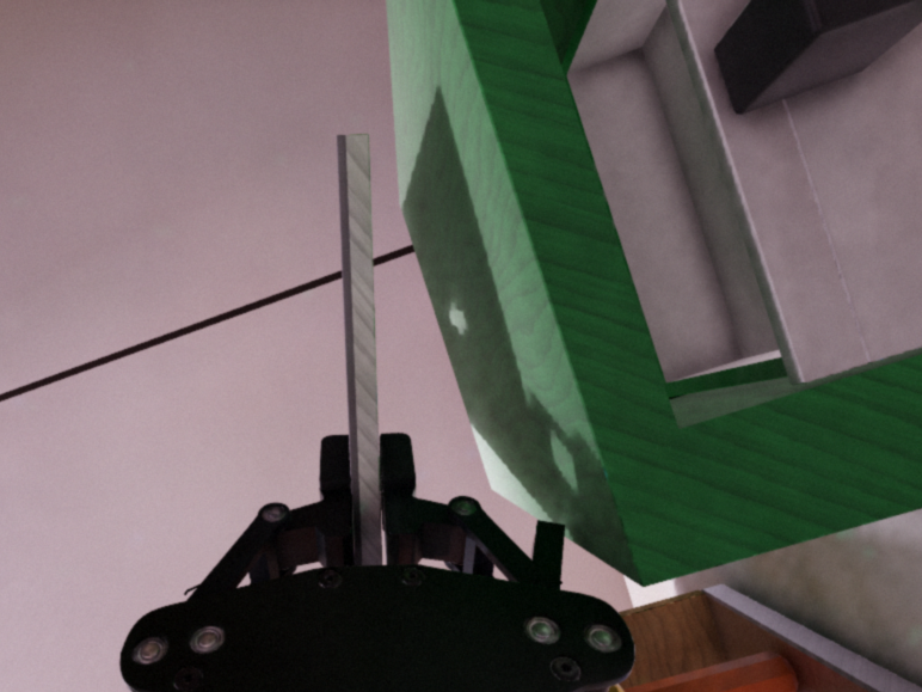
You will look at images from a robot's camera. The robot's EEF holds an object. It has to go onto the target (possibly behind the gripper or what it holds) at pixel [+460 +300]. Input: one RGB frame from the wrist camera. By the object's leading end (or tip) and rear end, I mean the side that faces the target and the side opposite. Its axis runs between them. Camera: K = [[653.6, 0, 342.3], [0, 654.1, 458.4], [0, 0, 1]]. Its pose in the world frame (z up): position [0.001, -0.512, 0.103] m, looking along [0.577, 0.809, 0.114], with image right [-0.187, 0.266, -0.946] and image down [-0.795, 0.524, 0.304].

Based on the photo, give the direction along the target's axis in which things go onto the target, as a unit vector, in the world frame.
[0.00, 0.00, -1.00]
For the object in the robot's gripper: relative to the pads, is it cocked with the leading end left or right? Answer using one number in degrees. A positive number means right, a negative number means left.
89.9
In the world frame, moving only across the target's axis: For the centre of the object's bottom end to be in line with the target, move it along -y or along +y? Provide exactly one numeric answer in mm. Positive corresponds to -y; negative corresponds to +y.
21
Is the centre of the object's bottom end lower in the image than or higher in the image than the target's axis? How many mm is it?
Lower, 10 mm
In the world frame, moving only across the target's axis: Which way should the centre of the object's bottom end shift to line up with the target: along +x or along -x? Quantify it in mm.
-x, 6 mm
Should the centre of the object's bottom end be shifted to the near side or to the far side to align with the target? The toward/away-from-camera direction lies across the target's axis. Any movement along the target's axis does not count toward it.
Near side
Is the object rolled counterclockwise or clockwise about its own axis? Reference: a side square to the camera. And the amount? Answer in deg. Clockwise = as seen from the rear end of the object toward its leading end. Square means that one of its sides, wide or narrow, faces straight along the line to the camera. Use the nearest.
Clockwise, 4.1 degrees
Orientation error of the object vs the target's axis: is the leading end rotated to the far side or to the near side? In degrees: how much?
Far side, 2.4 degrees
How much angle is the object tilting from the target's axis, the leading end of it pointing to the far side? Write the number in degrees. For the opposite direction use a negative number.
2.4
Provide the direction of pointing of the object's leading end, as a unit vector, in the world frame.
[-0.17, 0.22, -0.96]
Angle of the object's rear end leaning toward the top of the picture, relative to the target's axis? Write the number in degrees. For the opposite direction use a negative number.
16.2
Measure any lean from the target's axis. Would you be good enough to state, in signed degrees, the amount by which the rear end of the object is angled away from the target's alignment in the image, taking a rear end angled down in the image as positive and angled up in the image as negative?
-16.2°
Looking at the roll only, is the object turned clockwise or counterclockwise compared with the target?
Clockwise
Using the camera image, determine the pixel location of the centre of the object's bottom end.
(369, 363)
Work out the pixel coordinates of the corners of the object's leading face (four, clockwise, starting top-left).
(369, 132), (384, 611), (370, 459), (362, 233)
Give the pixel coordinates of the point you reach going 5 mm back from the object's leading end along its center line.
(356, 363)
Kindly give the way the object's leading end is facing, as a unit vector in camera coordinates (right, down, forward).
[1.00, -0.04, -0.03]
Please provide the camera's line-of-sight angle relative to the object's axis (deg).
89.0 degrees
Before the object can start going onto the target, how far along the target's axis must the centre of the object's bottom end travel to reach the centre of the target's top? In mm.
35 mm
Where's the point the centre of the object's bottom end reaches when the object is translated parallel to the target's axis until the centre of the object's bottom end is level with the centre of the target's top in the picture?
(462, 331)
